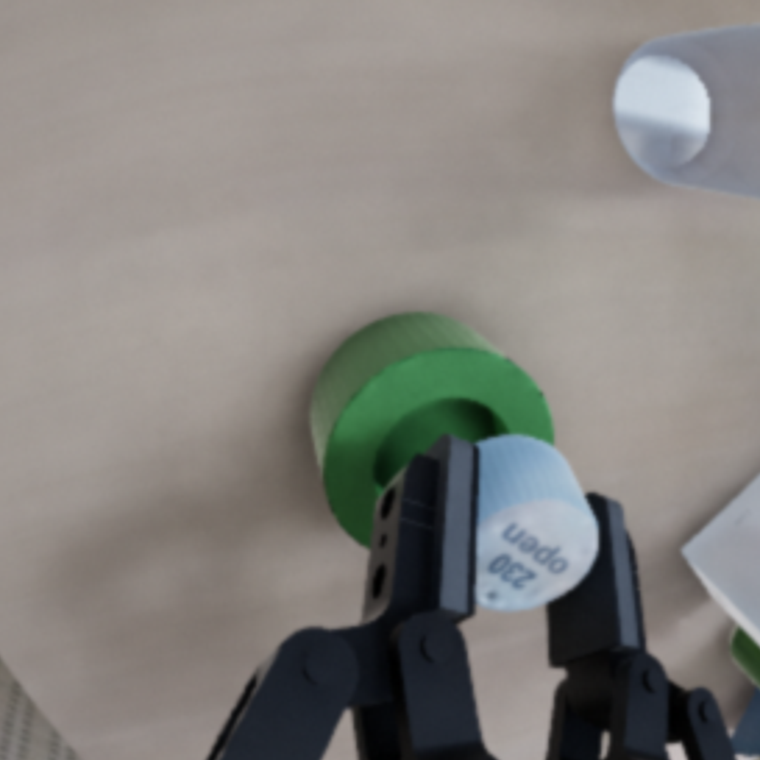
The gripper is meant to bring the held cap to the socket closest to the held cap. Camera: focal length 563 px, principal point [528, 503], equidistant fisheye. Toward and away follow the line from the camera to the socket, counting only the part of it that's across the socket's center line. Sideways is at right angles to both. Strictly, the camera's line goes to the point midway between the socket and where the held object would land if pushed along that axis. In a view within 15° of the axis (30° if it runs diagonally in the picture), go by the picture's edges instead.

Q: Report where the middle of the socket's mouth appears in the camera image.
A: [445, 465]
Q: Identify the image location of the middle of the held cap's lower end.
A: [502, 495]
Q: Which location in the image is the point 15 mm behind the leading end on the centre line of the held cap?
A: [518, 537]
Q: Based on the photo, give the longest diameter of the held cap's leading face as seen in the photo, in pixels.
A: 145 px
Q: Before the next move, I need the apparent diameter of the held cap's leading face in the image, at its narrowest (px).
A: 111 px
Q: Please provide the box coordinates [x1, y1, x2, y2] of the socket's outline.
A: [373, 397, 512, 526]
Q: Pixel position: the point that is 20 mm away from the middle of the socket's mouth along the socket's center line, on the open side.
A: [470, 506]
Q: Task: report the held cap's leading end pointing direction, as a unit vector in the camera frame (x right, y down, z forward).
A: [-0.27, -0.61, 0.74]
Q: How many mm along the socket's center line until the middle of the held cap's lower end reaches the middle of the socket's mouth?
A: 22 mm
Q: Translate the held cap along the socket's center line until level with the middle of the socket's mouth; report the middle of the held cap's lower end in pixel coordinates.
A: [471, 453]
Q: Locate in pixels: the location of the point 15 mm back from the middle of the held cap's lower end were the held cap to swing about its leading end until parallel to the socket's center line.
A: [528, 531]
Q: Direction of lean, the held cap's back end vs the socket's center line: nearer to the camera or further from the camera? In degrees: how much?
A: 0°
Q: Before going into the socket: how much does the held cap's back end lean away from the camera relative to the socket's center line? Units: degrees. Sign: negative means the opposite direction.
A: 0
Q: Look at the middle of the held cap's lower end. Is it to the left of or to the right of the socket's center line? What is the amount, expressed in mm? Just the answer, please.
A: Right, 7 mm
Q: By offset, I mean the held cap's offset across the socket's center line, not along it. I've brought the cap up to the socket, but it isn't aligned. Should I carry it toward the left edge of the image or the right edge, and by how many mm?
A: The left edge, 7 mm
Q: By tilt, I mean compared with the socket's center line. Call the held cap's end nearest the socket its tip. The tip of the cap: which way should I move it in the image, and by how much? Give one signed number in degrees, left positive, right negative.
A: 10°
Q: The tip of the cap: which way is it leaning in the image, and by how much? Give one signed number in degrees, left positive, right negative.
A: -10°
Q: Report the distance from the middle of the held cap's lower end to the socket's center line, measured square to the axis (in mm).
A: 8 mm
